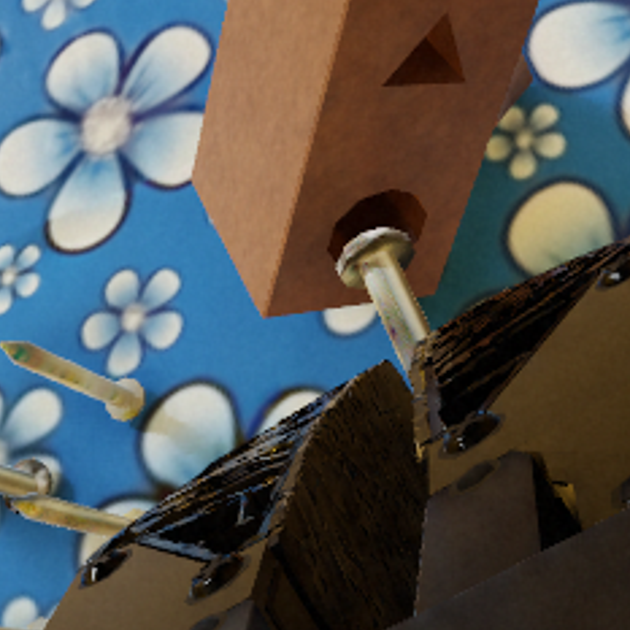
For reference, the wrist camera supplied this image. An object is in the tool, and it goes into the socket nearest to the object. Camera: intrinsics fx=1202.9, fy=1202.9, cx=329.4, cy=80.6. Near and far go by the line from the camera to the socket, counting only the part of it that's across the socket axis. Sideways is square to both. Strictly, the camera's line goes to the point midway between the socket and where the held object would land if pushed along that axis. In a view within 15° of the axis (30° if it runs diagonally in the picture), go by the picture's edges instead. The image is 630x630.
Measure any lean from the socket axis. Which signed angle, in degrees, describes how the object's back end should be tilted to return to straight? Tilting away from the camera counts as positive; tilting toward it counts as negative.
-7°
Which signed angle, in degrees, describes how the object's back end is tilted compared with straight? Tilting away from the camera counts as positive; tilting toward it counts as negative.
+7°
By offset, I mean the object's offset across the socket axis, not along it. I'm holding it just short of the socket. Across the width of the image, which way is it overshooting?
To the left.
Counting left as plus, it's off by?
2 mm
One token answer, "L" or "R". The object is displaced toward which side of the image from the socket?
L
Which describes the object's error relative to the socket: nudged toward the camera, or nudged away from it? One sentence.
It's nudged toward the camera.
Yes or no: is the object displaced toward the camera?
Yes
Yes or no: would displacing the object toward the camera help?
No
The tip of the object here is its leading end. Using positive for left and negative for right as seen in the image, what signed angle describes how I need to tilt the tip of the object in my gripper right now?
7°
